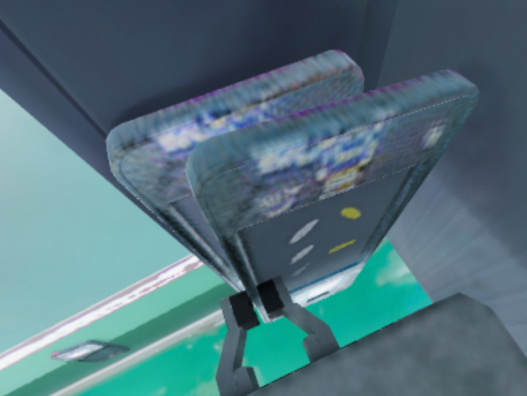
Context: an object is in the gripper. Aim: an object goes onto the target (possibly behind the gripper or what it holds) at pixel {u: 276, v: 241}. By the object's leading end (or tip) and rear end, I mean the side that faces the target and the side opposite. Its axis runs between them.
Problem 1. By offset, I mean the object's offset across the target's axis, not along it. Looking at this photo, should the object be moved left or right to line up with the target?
It should be moved left.
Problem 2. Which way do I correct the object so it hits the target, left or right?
left
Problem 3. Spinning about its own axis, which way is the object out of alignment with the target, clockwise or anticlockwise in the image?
It's out clockwise.
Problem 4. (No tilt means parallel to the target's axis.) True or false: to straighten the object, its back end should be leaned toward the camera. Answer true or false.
false
